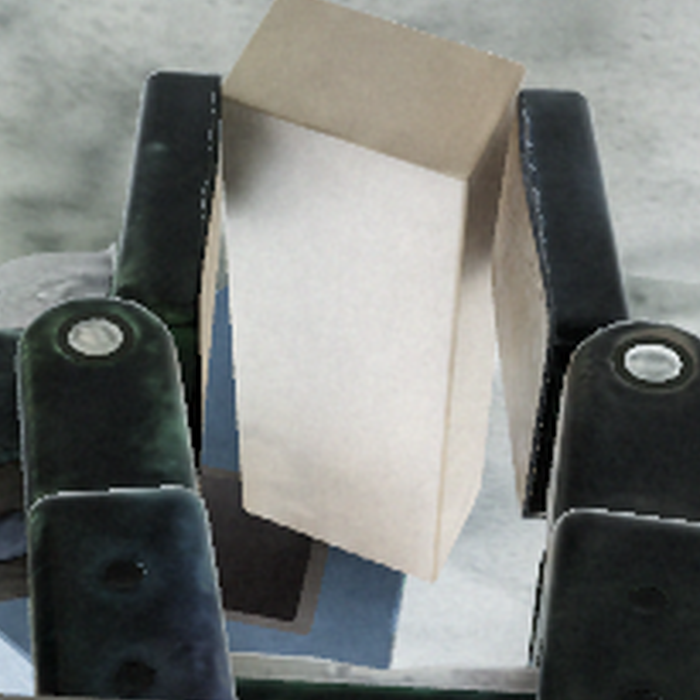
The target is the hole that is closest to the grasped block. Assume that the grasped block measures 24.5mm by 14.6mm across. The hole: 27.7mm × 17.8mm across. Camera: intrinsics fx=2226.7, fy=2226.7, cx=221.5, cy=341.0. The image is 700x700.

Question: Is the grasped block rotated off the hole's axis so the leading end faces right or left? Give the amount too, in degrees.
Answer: right, 3°

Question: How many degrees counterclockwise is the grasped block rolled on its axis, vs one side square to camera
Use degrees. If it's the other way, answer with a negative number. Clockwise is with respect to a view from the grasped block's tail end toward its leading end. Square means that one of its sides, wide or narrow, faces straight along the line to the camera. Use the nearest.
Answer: -22

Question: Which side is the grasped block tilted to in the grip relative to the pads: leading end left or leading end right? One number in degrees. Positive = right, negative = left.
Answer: 3

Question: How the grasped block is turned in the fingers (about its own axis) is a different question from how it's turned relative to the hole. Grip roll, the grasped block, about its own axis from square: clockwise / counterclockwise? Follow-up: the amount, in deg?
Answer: clockwise, 23°

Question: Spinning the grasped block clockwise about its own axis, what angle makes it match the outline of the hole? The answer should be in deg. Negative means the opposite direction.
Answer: -13

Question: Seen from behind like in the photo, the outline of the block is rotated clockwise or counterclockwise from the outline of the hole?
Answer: clockwise

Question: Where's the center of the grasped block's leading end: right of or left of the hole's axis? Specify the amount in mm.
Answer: right, 19 mm

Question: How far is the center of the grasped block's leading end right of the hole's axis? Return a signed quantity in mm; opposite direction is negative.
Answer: 19
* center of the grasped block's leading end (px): (361,498)
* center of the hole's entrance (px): (197,537)
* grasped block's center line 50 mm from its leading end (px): (367,246)
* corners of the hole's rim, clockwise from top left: (104,455), (322,497), (294,623), (68,578)
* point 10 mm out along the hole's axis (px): (197,495)
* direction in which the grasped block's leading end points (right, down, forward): [0.04, 0.56, 0.83]
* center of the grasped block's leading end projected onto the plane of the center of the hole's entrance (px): (356,543)
